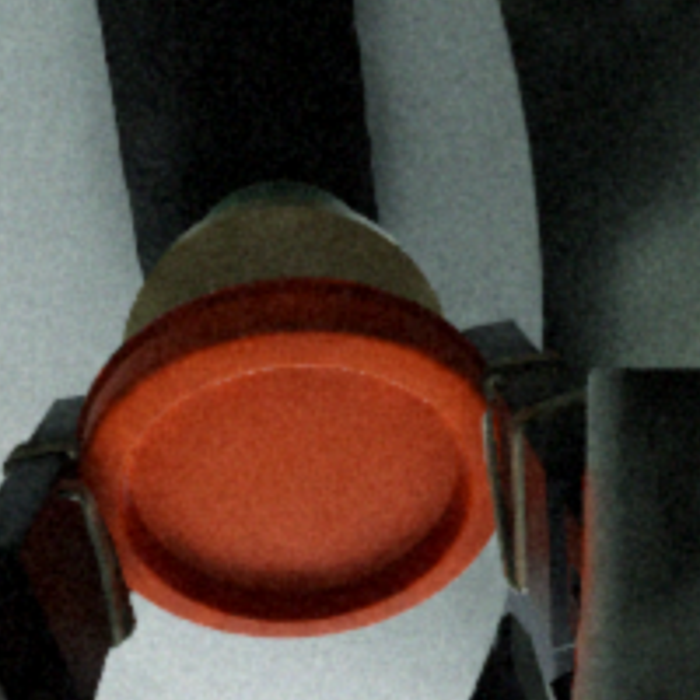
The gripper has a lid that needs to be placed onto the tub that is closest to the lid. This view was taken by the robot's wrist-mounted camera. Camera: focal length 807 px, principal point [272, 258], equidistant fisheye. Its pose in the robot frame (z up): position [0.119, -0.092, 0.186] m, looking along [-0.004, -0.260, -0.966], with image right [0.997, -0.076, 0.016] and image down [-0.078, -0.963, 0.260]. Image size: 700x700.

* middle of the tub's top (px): [286, 371]
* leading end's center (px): [293, 468]
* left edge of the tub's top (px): [121, 383]
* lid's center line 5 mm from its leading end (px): [296, 497]
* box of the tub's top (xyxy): [121, 208, 449, 510]
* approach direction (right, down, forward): [-0.02, -0.26, 0.97]
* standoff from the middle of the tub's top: 19.7 mm
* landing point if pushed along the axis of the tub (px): [288, 398]
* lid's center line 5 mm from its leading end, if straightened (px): [295, 490]

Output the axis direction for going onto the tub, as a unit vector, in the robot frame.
[0.00, 0.00, -1.00]

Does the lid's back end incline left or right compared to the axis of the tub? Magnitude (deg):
0 deg

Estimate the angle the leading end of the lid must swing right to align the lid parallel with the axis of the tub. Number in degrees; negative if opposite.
0

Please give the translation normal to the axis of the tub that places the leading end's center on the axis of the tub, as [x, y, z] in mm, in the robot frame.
[0.1, 4.2, 0.0]

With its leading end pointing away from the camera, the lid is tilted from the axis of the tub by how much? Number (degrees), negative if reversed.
-12

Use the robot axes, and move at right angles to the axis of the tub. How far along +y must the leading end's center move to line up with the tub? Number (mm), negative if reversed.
4.2

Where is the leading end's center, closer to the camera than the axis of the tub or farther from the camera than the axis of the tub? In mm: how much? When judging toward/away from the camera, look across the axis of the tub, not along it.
farther, 4.2 mm

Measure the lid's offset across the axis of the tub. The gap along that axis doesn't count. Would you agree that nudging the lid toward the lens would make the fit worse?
No
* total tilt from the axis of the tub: 12 deg
